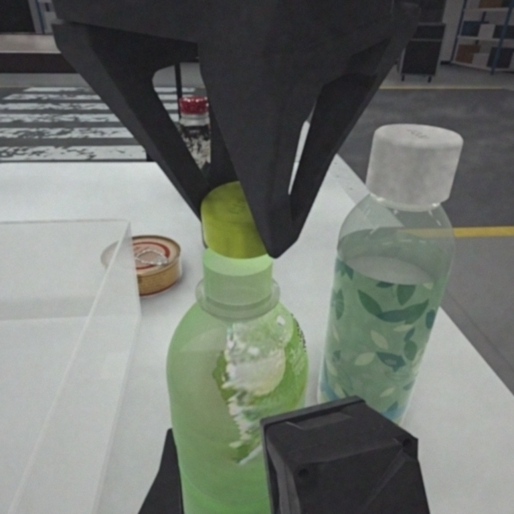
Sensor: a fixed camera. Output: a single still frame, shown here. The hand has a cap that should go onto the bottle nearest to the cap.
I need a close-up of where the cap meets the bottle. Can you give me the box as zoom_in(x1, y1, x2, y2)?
zoom_in(170, 180, 300, 310)
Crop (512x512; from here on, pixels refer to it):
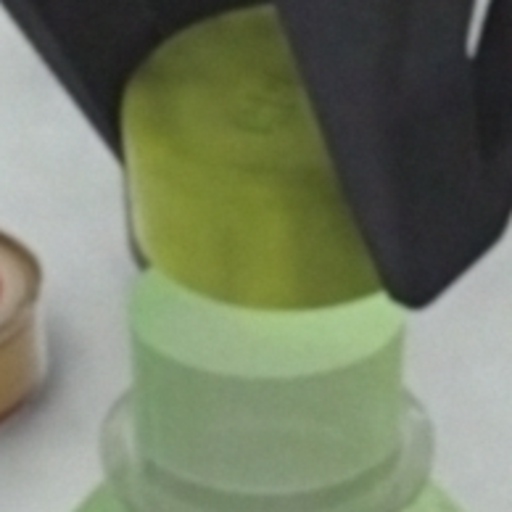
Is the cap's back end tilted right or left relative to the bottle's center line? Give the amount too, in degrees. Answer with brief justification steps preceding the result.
Lower end at (294, 206)
10 mm back along its center line: (289, 118)
If it were straight, that would be at (294, 108)
The difference has a component of 4.7 px left
At about 11.01 px/mm, that's 4.7 / 11.01 = 0.4 mm
Its back end leans asin(0.4 / 10) = 2° that way, so its lower end points right
Answer: left, 2°
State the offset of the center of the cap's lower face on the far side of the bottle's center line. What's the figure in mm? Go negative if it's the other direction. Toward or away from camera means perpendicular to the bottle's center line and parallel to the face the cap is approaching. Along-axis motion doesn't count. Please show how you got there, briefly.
Lower end at (294, 206), bottle at (267, 300)
Gap along the axis ≈ 5.6 mm
Pushed straight on, it lands at (294, 258)
Its miss has a component of 41.8 px farther from the camera
Scale that way ≈ 5.28 px/mm
Offset = 41.8 / 5.28 = 7.9 mm
Answer: 7.9
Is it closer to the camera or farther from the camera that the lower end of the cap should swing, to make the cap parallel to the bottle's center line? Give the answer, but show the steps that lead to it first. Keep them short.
Lower end at (294, 206)
10 mm back along its center line: (289, 118)
If it were straight, that would be at (294, 108)
The difference has a component of 8.1 px closer to the camera
At about 4.49 px/mm, that's 8.1 / 4.49 = 1.8 mm
Its back end leans asin(1.8 / 10) = 10° that way, so its lower end points farther from the camera
Answer: closer
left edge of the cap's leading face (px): (134, 212)
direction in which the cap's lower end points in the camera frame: [0.02, 0.75, 0.66]
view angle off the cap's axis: 52°
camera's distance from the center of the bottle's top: 14.7 cm
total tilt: 11°
